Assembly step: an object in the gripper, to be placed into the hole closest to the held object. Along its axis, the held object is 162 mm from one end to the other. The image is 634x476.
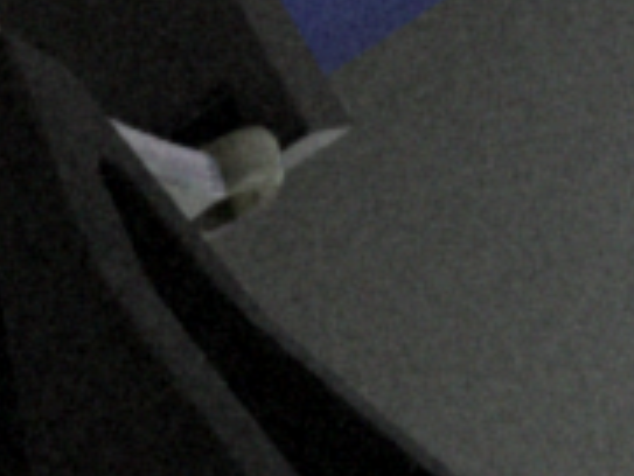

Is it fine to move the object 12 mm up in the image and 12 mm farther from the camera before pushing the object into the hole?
Not yet. Tilt the object's rear end 13.1 degrees down in the image and 5.0 degrees farther from the camera, pivoting on its leading end. Then make that move, and push it straight in.
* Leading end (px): (239, 201)
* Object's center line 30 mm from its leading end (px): (161, 170)
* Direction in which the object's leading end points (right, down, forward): [0.40, 0.27, 0.88]
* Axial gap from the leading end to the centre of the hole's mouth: 7 mm
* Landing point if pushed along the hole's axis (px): (255, 197)
